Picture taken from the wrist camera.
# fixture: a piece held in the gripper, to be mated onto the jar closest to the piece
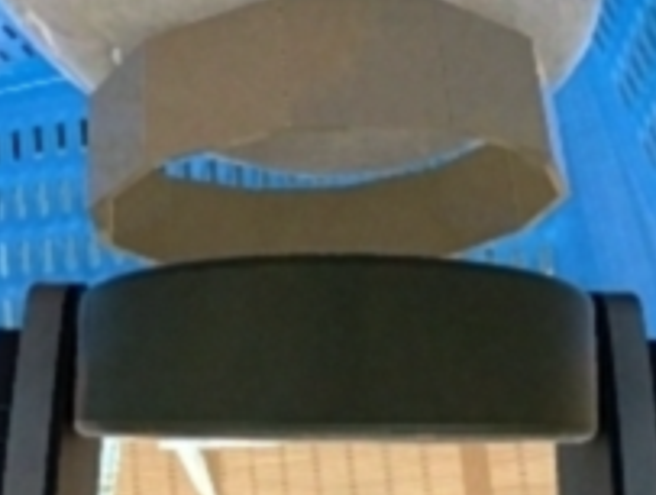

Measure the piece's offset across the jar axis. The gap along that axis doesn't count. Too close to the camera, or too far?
Too far.
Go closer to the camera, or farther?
Closer.
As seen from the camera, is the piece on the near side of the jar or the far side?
far
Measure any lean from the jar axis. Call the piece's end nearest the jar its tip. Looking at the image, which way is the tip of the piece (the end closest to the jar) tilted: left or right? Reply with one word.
right
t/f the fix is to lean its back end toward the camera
true
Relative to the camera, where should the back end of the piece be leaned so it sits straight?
Toward the camera
